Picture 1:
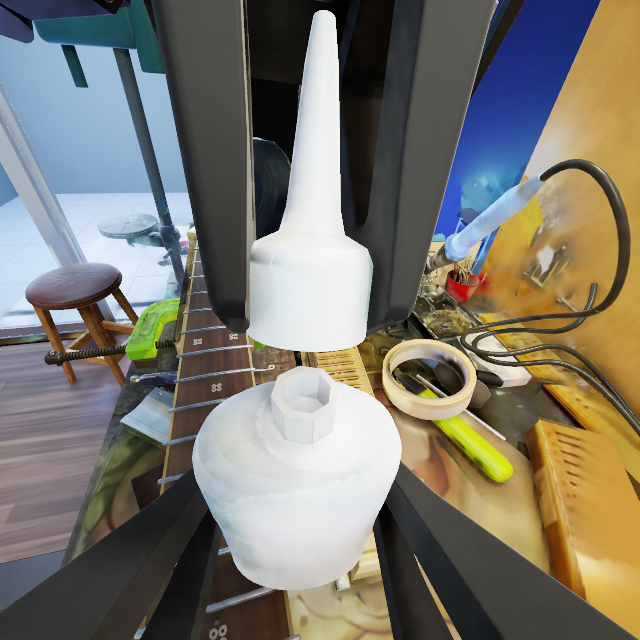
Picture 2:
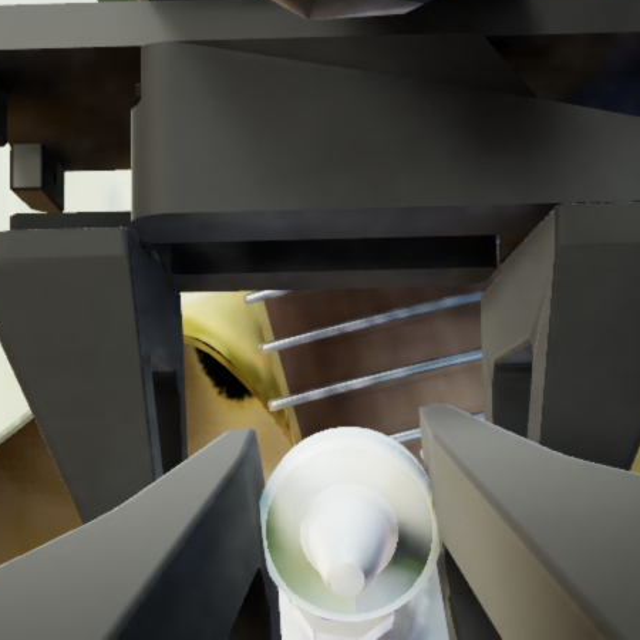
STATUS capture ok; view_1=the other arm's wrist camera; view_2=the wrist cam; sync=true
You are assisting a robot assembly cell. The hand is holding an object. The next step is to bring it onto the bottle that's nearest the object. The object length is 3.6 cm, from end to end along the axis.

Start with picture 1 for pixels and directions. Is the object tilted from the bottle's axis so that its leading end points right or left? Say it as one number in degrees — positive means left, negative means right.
1
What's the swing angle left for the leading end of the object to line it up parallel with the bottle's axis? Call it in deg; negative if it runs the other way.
-1
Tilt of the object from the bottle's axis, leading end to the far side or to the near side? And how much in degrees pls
near side, 23 deg
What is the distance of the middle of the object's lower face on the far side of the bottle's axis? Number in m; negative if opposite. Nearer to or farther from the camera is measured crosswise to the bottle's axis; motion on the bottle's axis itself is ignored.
-0.0024
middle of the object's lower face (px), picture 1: (306,329)
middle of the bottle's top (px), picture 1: (305,390)
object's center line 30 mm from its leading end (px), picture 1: (321,76)
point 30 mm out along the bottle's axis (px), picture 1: (312,232)
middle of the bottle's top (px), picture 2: (345,579)
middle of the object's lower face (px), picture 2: (349,513)
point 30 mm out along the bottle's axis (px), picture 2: (349,497)
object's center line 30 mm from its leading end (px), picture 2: (347,567)
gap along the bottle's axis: 0.0168 m
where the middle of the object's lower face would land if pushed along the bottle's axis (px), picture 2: (347,557)
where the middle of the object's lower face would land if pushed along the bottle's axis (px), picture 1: (303,402)
